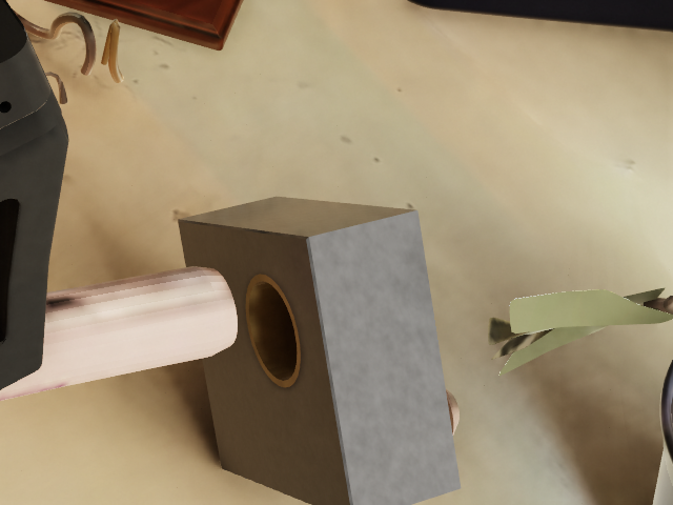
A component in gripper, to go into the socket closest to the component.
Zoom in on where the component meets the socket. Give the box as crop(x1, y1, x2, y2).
crop(40, 140, 400, 500)
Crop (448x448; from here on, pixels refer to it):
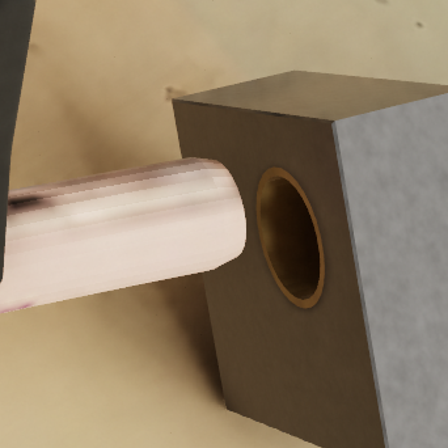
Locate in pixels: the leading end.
(223, 208)
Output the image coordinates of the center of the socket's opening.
(289, 237)
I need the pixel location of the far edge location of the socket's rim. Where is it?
(264, 243)
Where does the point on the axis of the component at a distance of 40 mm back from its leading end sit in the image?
(42, 252)
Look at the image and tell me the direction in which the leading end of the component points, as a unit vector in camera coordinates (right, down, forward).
[0.86, -0.21, 0.46]
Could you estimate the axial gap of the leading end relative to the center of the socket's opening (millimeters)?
17 mm
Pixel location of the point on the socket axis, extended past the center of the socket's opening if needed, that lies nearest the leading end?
(218, 257)
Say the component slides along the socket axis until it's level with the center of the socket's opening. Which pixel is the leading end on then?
(295, 189)
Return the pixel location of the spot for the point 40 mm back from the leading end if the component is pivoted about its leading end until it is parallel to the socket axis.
(42, 255)
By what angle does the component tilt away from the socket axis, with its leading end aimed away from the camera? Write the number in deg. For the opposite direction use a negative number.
0
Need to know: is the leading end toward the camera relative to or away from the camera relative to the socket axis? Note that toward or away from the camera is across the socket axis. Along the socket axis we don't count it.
toward
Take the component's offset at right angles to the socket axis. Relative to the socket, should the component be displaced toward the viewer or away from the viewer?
Away from the viewer
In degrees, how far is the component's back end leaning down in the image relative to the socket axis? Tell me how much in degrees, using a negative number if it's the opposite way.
-1
